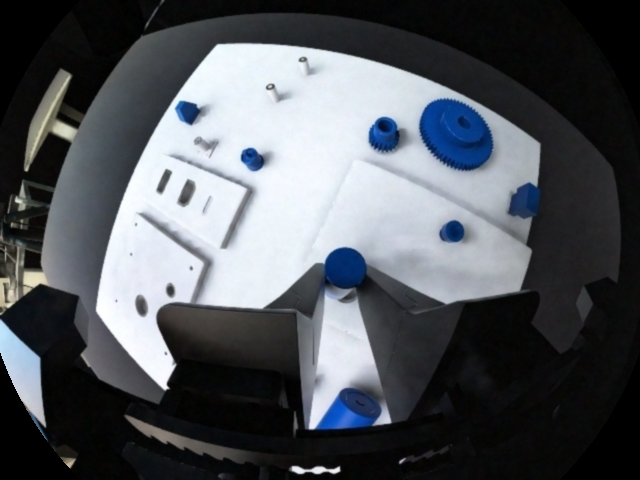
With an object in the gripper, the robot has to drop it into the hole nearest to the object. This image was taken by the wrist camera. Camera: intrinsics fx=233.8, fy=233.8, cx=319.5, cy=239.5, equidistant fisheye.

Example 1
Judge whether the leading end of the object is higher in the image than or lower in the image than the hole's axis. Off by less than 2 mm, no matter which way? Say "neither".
higher

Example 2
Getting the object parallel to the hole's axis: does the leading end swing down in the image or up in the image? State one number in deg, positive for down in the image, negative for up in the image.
-14

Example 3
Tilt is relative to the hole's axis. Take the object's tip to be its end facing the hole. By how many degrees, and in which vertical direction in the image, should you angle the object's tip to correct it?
14° up

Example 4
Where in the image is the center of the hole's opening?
[346, 289]

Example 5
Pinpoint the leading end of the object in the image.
[335, 285]

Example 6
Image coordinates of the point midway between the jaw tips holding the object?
[336, 273]

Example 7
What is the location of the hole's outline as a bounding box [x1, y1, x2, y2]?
[332, 276, 360, 303]

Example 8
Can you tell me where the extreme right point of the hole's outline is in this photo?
[360, 289]

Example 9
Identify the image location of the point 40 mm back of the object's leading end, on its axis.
[342, 272]

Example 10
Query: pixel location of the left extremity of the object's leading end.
[321, 285]

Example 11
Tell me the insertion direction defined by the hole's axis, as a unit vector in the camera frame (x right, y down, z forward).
[0.15, 0.10, 0.98]

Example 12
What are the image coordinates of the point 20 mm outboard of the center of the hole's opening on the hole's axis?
[345, 294]

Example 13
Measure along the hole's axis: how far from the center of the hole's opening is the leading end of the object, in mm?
Can't tell exactly when looking along the axis: probably 2 to 17 mm. A side view would settle it.

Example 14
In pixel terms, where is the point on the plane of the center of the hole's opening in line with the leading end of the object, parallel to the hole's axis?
[337, 284]
